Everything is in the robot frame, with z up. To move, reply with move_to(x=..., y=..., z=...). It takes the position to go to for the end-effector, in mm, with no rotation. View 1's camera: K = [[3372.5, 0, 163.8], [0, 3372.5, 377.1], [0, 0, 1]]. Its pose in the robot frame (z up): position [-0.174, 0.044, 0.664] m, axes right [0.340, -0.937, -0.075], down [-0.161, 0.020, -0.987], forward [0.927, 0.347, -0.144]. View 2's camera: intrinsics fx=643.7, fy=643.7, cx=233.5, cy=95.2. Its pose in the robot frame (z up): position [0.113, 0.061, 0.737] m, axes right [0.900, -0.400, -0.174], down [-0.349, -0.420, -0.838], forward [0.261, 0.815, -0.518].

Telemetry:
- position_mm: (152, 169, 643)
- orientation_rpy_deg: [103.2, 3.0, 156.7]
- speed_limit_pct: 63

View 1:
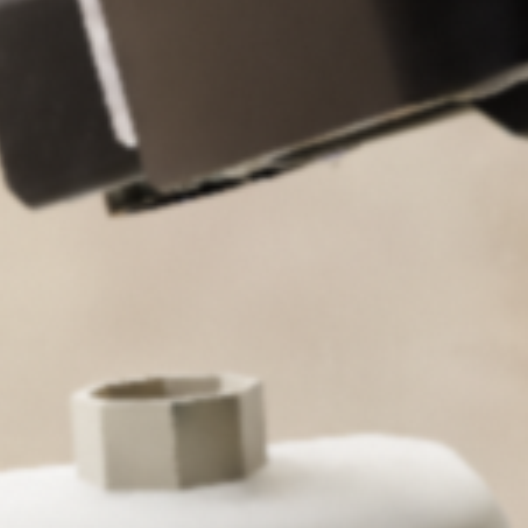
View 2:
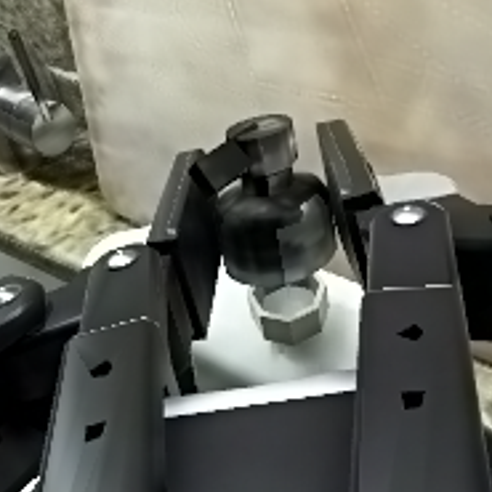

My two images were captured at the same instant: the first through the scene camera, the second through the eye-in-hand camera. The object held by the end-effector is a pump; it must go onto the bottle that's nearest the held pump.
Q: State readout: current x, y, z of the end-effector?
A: (152, 169, 643)

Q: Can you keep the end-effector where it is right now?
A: move_to(x=152, y=169, z=643)
